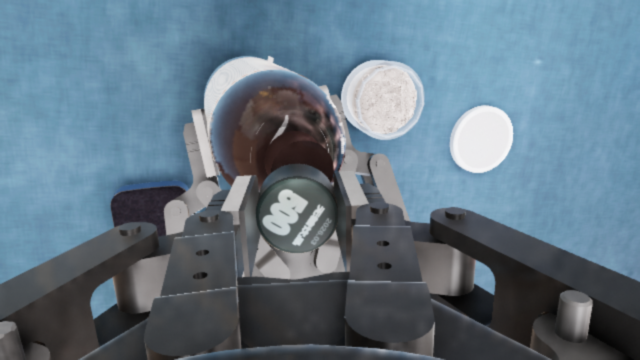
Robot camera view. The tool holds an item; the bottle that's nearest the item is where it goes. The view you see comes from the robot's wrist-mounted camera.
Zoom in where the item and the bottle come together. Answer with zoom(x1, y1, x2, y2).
zoom(160, 80, 360, 280)
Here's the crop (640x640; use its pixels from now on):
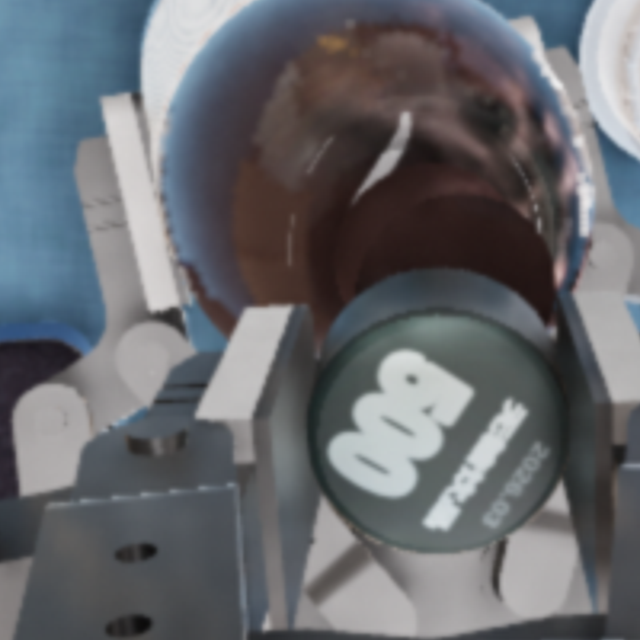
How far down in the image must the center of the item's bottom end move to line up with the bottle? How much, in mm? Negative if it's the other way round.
-9.0
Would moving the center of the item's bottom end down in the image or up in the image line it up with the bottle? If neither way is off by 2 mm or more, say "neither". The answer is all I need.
Up
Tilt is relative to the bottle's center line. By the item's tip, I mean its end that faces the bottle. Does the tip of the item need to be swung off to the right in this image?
No.
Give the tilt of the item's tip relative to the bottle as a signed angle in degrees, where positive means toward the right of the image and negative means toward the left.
+12°
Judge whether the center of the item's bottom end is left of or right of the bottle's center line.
Left
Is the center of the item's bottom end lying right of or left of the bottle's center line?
Left
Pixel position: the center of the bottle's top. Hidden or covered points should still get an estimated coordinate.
[457, 294]
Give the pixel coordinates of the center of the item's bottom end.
[438, 384]
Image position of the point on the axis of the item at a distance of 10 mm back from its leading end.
[439, 418]
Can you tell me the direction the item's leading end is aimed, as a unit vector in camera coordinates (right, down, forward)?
[-0.05, -0.32, 0.94]
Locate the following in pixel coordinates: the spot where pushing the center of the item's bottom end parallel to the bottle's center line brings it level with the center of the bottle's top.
[429, 369]
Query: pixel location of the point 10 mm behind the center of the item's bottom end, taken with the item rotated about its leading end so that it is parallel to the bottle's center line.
[458, 416]
